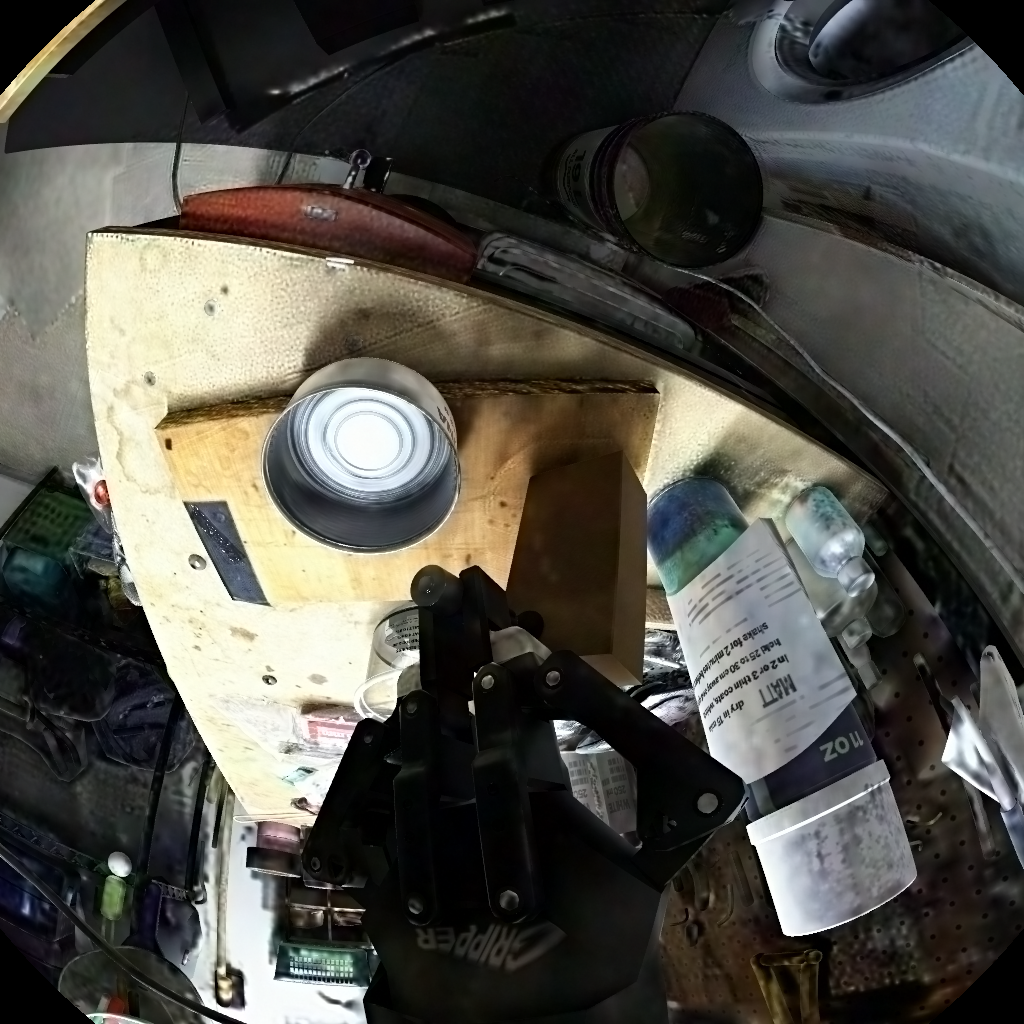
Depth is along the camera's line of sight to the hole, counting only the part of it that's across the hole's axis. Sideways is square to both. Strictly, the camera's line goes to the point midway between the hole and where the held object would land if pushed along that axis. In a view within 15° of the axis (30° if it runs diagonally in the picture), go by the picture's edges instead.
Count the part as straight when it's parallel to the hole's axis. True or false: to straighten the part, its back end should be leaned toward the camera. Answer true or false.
false
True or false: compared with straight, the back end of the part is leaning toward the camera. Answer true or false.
true
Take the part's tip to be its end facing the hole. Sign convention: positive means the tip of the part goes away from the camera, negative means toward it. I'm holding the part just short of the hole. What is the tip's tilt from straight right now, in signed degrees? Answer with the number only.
12
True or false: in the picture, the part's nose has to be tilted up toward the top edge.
False
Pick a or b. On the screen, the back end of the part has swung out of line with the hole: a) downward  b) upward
a
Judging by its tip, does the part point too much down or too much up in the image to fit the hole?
up
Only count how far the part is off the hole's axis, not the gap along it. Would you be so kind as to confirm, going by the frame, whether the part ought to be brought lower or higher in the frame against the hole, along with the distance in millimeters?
Higher, 4 mm
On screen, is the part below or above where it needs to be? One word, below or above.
below
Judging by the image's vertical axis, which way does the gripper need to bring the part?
Up
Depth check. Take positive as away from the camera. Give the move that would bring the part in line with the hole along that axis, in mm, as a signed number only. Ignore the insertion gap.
-6
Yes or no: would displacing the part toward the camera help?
Yes
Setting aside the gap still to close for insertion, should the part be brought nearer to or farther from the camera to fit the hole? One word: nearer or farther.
nearer
